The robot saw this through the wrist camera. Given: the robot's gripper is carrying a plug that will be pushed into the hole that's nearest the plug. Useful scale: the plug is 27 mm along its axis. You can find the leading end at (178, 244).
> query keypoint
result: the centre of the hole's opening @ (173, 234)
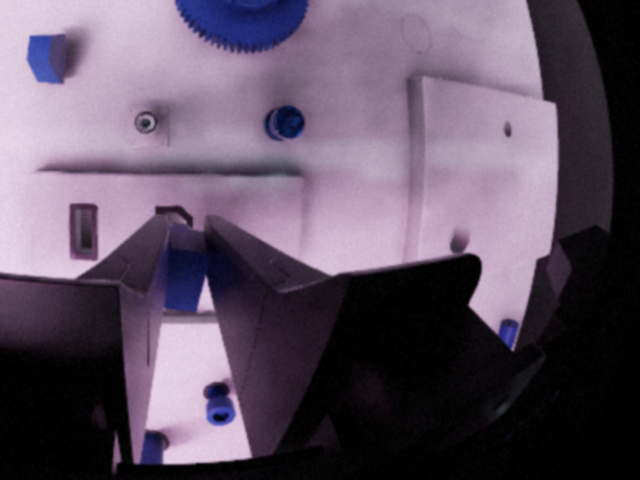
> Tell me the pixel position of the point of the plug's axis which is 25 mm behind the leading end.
(183, 279)

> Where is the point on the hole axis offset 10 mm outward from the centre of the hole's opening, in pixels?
(173, 240)

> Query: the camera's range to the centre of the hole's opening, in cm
14.5 cm

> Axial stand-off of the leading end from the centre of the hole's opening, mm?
Hard to tell when looking along the axis: probably 3 to 19 mm. A side view would settle it.

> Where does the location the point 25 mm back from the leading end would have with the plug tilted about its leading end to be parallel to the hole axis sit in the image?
(180, 264)

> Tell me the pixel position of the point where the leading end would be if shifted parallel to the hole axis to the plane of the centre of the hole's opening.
(177, 235)

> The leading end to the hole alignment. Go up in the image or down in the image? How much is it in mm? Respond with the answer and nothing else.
Up, 0.2 mm

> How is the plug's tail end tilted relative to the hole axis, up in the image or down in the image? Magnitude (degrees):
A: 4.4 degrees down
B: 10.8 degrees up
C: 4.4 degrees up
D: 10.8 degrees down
D

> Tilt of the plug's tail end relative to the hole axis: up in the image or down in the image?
Down

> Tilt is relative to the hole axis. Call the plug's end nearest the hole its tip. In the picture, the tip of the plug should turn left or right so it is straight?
right

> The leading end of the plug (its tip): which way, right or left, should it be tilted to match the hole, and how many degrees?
Right, 2.1°

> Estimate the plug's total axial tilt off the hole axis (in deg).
11.0 degrees
